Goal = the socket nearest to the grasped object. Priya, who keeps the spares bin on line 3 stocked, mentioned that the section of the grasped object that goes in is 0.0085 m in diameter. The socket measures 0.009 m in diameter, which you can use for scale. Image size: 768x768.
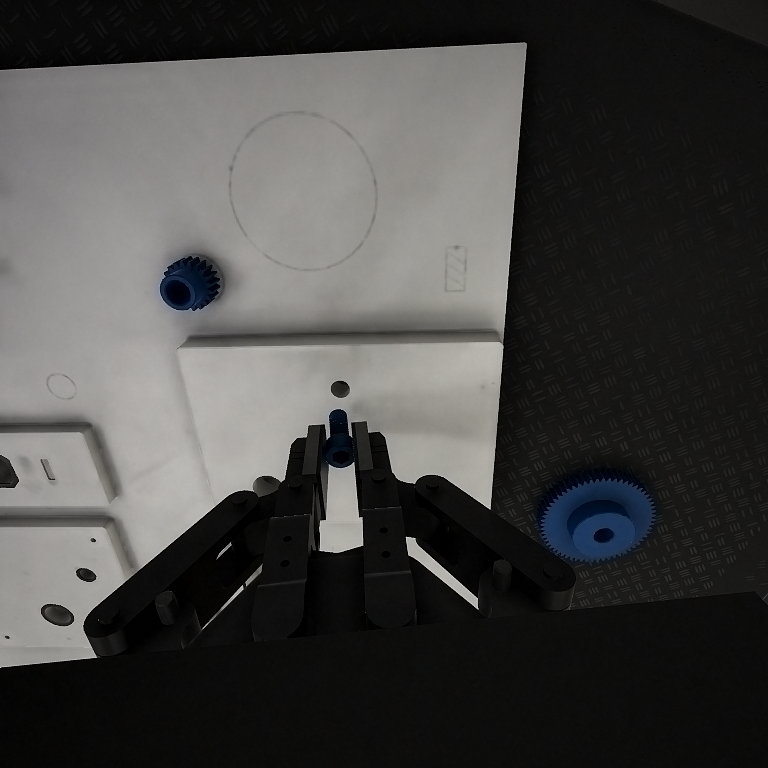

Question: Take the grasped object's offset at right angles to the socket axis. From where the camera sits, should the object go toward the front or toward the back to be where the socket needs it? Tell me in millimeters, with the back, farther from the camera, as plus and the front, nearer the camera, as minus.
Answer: -8.6 mm
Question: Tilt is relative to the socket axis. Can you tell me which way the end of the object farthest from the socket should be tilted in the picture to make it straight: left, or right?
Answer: Left
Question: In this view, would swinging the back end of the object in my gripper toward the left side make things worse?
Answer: No
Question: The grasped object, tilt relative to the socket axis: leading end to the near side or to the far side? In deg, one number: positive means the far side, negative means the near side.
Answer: -4
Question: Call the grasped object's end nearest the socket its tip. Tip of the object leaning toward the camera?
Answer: Yes
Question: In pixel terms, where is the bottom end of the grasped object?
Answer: (337, 415)
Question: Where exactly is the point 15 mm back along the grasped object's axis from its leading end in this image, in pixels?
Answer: (339, 436)
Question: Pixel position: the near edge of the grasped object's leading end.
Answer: (339, 408)
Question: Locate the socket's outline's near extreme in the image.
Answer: (342, 381)
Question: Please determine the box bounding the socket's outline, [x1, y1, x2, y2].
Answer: [330, 380, 349, 397]
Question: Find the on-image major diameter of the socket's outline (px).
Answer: 19 px
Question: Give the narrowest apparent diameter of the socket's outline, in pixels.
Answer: 17 px
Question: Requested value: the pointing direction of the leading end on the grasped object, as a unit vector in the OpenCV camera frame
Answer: [-0.12, -0.55, 0.83]
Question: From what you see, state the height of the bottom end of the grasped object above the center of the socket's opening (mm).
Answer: 9.5 mm
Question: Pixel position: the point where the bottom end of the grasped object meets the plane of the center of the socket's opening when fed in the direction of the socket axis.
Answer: (340, 405)
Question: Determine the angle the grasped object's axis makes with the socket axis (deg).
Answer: 12°
